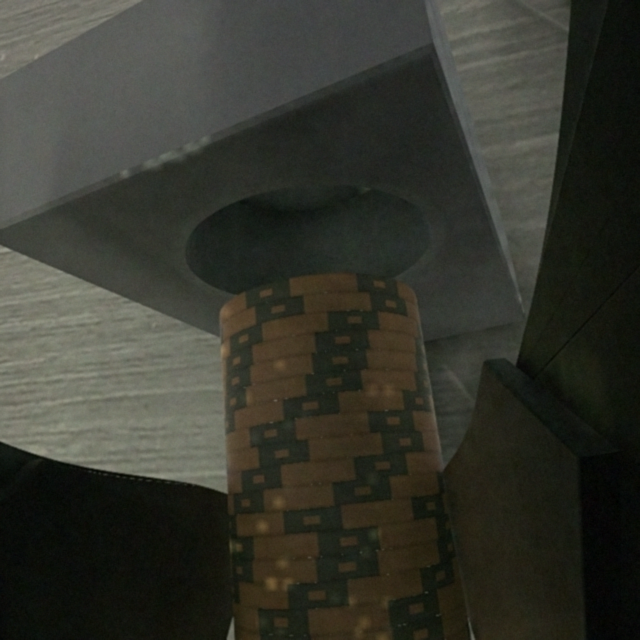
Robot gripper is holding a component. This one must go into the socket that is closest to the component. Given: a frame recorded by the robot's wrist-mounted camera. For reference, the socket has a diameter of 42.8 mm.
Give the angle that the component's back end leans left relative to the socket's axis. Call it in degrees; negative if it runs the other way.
0
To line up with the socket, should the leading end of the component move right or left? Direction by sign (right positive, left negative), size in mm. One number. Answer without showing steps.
-0.6
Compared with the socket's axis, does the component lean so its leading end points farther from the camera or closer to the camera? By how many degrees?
Closer, 2°
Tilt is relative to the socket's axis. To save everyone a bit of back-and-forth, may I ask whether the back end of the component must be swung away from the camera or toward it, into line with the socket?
Toward
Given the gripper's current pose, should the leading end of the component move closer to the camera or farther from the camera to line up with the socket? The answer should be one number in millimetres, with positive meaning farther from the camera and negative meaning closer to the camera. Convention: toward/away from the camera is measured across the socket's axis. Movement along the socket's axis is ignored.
-15.8
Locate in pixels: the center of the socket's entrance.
(309, 254)
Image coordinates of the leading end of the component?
(318, 310)
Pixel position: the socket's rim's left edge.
(188, 266)
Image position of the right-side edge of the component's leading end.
(415, 301)
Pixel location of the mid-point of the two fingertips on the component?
(338, 476)
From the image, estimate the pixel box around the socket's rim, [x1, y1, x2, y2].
[184, 185, 431, 300]
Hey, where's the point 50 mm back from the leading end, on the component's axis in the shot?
(345, 583)
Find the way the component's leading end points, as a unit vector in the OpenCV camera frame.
[-0.10, -0.95, 0.30]
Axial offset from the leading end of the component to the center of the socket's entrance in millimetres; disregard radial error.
4.7 mm
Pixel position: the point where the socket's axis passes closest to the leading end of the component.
(311, 279)
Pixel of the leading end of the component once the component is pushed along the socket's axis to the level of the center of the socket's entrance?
(316, 289)
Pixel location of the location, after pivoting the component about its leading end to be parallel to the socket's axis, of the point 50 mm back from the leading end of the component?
(345, 585)
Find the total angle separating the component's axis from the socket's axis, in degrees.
2°
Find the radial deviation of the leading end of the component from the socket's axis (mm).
15.8 mm
